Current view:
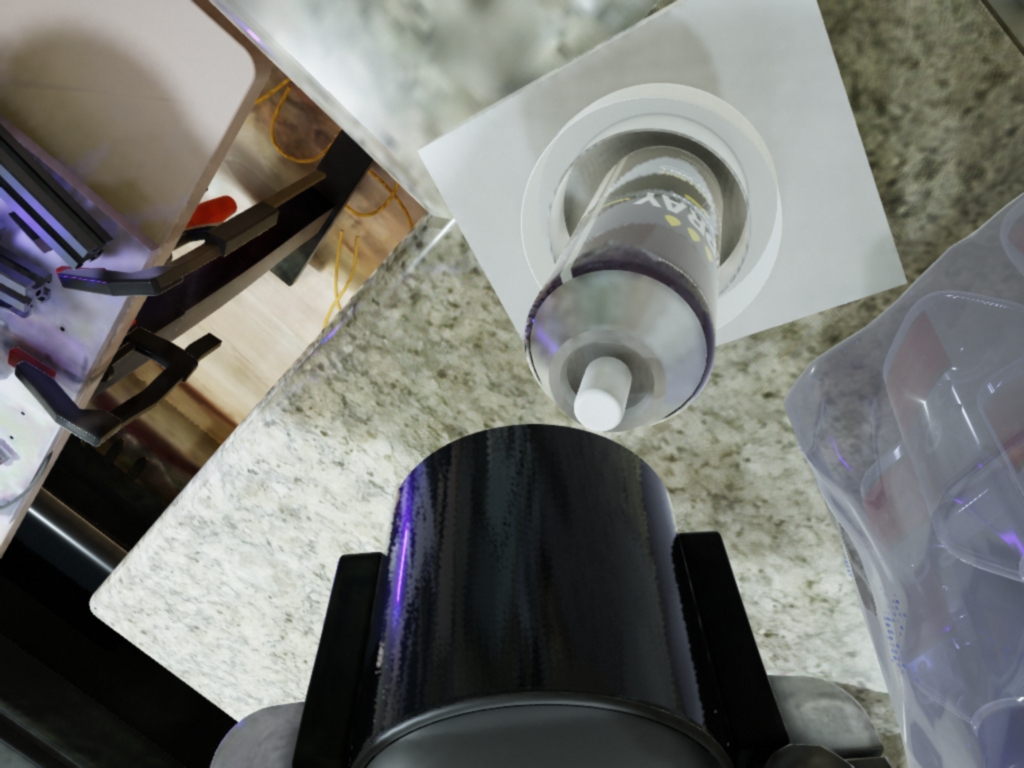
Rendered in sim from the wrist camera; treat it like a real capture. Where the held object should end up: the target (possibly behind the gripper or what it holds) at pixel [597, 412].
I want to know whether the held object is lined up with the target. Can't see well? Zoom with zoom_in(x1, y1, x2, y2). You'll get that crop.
zoom_in(260, 288, 740, 768)
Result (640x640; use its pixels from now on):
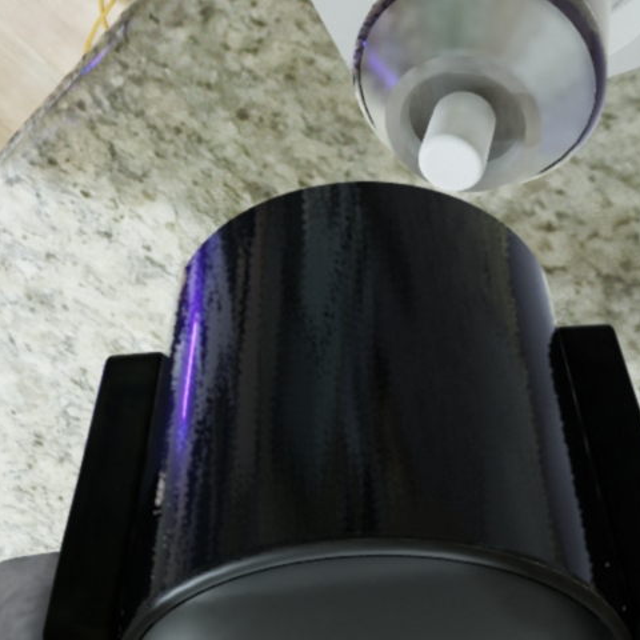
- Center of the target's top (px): (450, 166)
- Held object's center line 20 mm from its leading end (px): (365, 451)
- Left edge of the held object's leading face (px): (172, 302)
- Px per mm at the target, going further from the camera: 4.7
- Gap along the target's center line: 46 mm
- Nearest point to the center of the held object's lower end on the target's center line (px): (396, 345)
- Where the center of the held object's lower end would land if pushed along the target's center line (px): (422, 151)
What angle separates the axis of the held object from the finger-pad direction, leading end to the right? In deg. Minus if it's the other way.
+1
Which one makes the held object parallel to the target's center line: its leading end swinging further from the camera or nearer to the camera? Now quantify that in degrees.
1° further
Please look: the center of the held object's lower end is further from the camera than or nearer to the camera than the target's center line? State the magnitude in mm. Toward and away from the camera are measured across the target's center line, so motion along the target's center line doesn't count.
1 mm nearer
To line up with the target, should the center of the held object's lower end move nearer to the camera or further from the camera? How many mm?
1 mm further
